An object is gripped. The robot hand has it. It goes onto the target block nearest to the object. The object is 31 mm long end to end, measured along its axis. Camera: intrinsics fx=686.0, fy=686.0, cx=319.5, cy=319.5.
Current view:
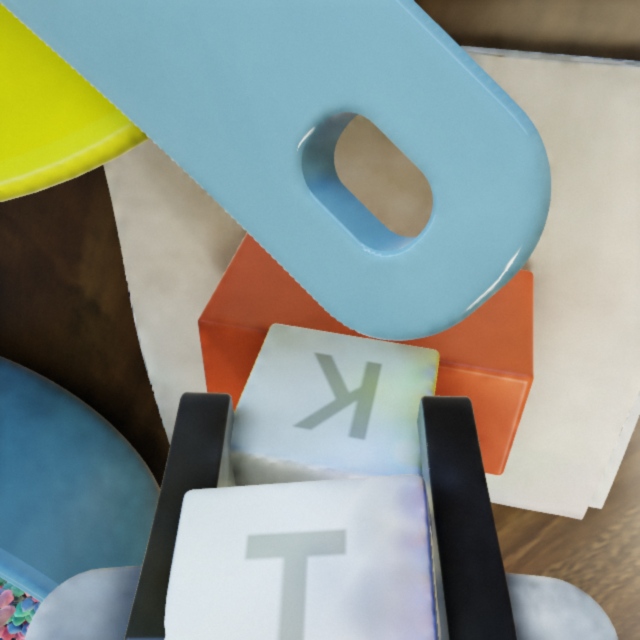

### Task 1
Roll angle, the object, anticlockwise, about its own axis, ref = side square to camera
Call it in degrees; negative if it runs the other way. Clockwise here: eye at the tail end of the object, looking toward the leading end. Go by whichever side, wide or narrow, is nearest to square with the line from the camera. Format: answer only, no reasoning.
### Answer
12

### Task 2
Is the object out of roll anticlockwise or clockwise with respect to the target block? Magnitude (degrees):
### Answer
11 deg anticlockwise

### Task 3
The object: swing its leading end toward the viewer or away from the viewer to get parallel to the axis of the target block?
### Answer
Away

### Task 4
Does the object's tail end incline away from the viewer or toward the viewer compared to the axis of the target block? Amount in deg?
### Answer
5 deg away

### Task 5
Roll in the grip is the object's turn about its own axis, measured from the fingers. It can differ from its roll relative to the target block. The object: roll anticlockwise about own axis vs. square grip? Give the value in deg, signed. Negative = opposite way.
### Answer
10

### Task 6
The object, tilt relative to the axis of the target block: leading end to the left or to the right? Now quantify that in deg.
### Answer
12 deg left

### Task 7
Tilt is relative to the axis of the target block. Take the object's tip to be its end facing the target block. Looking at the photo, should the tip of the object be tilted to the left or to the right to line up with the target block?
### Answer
To the right.

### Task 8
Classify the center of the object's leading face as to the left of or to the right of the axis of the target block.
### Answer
Right

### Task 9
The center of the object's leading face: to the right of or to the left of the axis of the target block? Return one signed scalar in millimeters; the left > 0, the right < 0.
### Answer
-1.1

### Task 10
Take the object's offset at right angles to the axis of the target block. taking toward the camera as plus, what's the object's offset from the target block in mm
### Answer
+11.4 mm

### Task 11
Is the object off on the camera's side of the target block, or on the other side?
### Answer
the camera's side

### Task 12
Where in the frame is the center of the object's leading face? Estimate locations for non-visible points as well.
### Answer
(322, 532)

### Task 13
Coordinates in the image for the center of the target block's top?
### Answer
(316, 524)

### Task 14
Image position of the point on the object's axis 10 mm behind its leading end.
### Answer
(320, 608)

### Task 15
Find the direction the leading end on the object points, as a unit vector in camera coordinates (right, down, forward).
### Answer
[0.03, -0.75, 0.67]

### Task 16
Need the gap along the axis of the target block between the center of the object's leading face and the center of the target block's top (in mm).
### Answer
7.6

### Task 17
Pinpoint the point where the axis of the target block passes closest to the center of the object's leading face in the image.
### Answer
(304, 569)

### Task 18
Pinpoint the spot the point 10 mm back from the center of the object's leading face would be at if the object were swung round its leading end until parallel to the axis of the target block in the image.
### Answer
(304, 602)

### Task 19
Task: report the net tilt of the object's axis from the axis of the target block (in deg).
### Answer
13
